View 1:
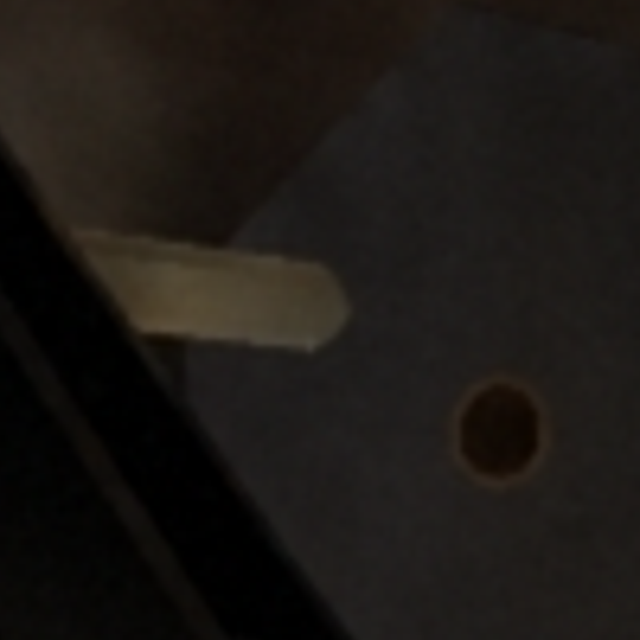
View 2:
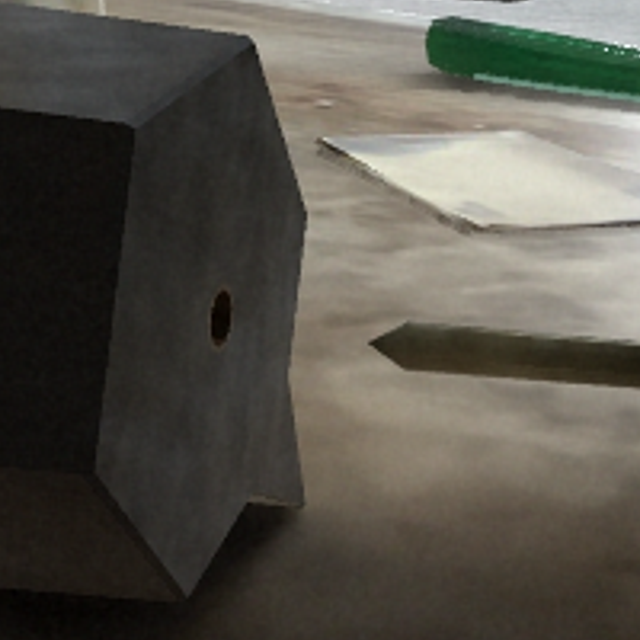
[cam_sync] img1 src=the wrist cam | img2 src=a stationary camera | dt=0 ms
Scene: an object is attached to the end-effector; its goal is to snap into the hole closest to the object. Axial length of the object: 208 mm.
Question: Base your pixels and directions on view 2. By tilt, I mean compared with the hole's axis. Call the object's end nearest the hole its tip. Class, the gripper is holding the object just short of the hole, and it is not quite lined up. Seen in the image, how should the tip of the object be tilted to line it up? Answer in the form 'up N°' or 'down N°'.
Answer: up 1.5°
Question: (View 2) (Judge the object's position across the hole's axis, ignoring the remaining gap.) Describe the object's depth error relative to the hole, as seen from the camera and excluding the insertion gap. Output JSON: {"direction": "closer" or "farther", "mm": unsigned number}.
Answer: {"direction": "closer", "mm": 3.9}
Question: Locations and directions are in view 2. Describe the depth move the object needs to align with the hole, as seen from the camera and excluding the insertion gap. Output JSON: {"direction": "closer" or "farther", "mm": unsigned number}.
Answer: {"direction": "farther", "mm": 3.9}
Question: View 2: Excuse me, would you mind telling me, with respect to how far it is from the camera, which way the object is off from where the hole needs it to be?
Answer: Too near the camera
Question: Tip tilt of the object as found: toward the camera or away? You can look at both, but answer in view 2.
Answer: As found, the tip is tilted 4.5° toward the camera.
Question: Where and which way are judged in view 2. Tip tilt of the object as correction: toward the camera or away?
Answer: As correction, the tip should be tilted 4.5° away from the camera.
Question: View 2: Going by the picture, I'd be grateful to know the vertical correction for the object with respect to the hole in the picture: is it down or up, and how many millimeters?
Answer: Up, 0.7 mm
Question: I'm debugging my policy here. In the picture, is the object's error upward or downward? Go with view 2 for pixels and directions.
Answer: Downward
